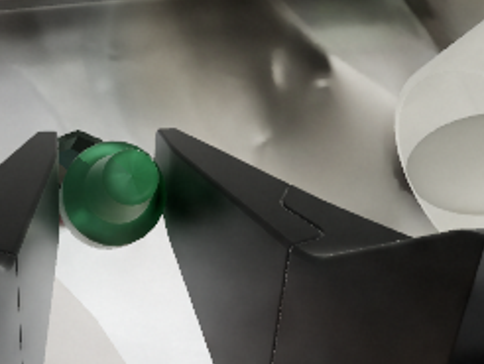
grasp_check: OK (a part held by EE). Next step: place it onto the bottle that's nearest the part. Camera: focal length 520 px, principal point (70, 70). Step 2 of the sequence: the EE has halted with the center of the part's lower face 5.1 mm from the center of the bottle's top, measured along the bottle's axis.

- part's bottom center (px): (106, 199)
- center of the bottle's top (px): (78, 163)
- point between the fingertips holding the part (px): (101, 154)
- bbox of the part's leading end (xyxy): [58, 152, 154, 250]
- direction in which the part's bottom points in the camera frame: [-0.02, 0.37, 0.93]
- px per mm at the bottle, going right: 4.4
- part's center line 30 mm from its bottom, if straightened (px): (150, 165)
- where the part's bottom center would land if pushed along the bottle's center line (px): (101, 203)
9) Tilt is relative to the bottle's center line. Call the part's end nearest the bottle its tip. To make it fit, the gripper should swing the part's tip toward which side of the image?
Left
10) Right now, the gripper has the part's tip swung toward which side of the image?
Right
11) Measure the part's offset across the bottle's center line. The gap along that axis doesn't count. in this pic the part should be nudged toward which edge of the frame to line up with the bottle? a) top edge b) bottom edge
a
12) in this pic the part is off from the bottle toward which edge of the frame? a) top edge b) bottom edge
b
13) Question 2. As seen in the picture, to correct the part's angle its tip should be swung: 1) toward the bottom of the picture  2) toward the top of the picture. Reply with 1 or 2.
1
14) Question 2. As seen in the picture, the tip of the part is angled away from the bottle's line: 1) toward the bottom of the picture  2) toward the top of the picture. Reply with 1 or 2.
2
